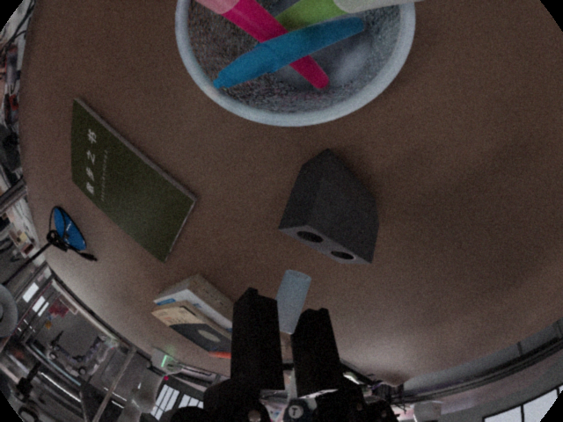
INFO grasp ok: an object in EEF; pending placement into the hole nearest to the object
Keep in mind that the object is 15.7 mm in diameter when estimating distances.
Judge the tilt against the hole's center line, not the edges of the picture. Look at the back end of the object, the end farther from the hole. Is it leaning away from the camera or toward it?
Toward it
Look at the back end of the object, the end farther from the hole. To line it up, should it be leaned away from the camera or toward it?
Away
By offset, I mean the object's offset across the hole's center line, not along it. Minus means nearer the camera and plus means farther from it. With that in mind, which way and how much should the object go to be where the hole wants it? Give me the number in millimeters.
+8.5 mm
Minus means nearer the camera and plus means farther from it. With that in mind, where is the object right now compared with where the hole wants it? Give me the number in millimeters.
-8.5 mm
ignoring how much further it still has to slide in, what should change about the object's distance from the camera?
make it farther
